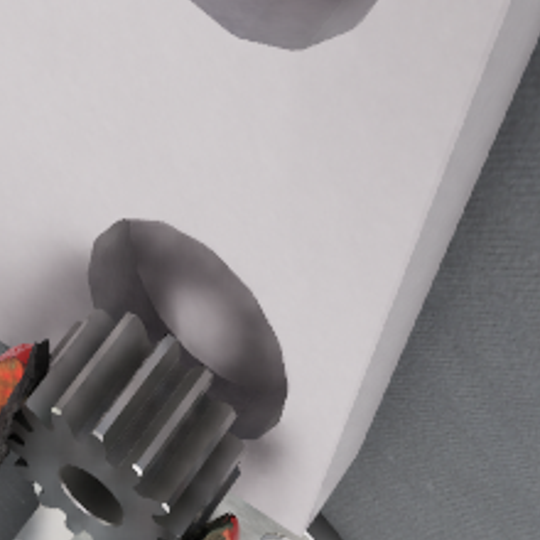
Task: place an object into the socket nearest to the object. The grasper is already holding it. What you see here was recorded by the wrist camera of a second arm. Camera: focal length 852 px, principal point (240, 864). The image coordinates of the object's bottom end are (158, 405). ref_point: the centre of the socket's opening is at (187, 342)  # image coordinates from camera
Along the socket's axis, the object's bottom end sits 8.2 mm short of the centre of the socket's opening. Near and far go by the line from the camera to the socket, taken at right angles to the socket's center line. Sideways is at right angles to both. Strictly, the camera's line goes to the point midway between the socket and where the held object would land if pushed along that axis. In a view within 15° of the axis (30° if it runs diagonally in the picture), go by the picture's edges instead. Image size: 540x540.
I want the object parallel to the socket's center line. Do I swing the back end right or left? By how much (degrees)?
0 degrees
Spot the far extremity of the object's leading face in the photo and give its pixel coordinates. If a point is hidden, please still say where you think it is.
(127, 446)
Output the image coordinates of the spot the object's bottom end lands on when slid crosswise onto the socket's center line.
(164, 371)
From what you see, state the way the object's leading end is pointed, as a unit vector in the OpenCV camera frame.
[0.52, -0.83, 0.20]
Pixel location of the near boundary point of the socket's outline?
(237, 273)
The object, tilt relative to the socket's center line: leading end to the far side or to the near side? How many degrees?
Near side, 1 degree
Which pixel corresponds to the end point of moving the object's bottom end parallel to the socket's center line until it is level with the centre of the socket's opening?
(179, 377)
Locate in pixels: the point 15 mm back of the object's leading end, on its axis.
(118, 459)
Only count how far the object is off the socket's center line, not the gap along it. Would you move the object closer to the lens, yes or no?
Yes
